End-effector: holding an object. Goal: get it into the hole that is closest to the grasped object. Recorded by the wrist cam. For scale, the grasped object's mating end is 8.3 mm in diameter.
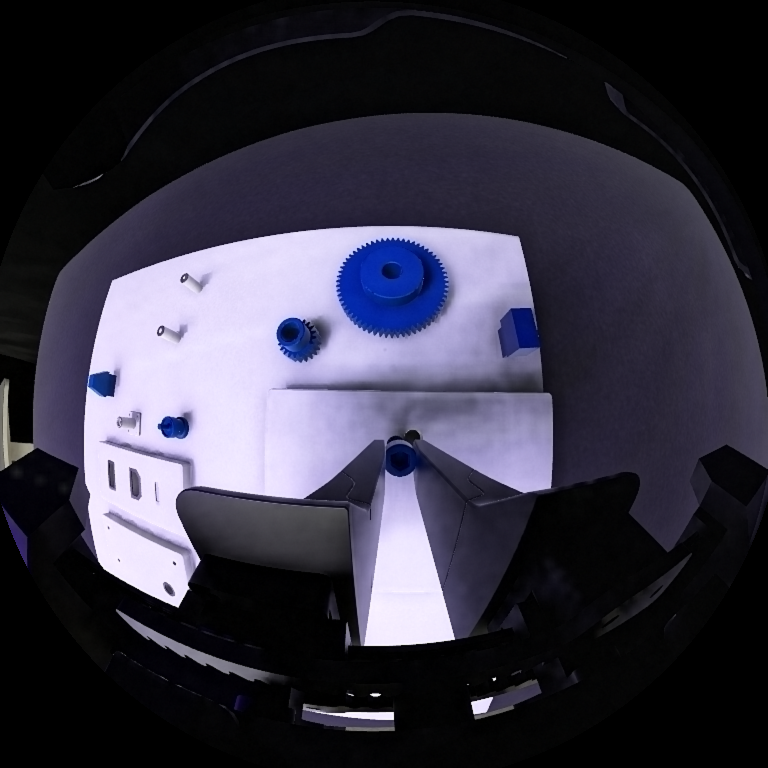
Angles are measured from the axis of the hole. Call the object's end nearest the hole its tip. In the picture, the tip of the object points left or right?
left
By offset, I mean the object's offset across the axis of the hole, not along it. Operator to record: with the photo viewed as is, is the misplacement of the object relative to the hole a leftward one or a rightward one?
Leftward
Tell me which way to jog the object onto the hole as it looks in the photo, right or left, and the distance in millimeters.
Right, 8.3 millimeters
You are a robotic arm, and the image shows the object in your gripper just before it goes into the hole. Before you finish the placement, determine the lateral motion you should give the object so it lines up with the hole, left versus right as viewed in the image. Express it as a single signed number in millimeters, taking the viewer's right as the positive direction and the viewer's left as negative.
+8.3 mm
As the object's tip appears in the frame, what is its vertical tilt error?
Tip tilted up
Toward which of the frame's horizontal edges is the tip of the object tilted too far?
Toward the top edge
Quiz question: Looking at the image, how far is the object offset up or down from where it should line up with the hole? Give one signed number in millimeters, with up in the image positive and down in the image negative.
-2.2 mm
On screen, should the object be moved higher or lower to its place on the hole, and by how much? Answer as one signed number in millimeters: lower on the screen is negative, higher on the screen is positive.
+2.2 mm
